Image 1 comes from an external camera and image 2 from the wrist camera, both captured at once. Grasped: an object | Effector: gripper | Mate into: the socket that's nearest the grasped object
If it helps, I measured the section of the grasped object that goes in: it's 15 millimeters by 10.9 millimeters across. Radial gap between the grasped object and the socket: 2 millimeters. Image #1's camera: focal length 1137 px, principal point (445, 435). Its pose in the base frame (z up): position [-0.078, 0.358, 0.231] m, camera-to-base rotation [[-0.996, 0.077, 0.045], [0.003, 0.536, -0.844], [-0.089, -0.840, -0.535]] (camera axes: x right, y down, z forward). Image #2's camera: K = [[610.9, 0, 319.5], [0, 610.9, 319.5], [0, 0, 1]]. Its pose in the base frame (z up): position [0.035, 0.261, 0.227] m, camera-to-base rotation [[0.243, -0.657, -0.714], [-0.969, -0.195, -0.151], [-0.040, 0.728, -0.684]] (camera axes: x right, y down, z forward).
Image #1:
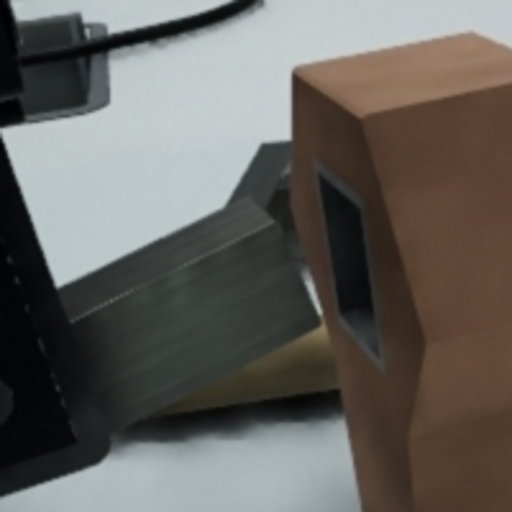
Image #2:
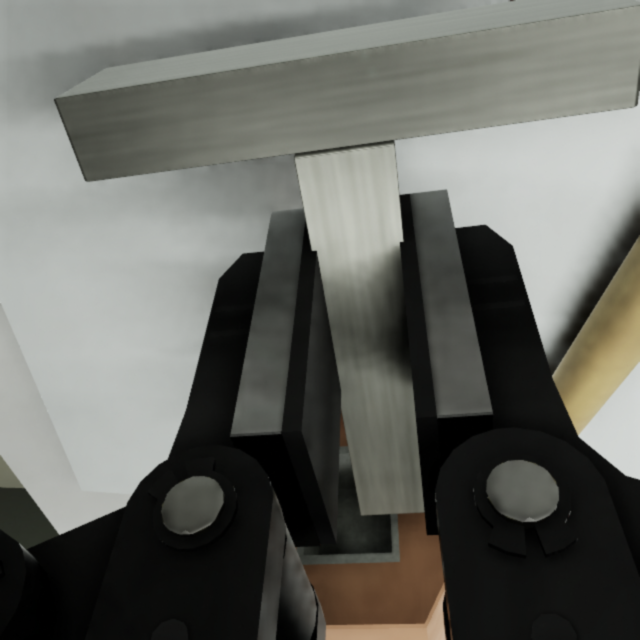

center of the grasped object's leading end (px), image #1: (288, 259)
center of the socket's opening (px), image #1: (348, 265)
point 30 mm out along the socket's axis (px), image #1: (95, 331)
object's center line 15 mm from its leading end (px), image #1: (178, 314)
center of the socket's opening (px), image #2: (347, 500)
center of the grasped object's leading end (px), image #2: (393, 479)
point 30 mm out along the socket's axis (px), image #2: (318, 400)
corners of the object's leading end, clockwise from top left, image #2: (362, 448), (423, 444), (429, 514), (361, 517)
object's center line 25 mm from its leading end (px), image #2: (377, 362)
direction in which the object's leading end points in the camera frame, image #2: [0.16, 0.83, 0.54]
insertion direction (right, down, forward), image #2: [0.17, 0.68, 0.71]
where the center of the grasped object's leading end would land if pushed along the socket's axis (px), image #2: (396, 493)
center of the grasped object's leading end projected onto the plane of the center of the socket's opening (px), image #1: (327, 249)
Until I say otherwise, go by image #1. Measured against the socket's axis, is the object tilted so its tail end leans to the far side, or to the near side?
far side
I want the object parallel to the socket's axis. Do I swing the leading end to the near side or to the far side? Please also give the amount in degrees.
far side, 5.1°
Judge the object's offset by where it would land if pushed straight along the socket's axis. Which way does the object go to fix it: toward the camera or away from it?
Toward the camera, 8 mm.
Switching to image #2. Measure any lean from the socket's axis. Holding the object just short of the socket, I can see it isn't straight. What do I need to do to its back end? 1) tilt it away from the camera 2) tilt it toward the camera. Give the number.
2
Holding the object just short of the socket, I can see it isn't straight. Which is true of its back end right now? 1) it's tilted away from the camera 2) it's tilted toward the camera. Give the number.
1
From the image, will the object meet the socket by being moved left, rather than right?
Yes
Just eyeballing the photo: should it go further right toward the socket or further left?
It should go further left.
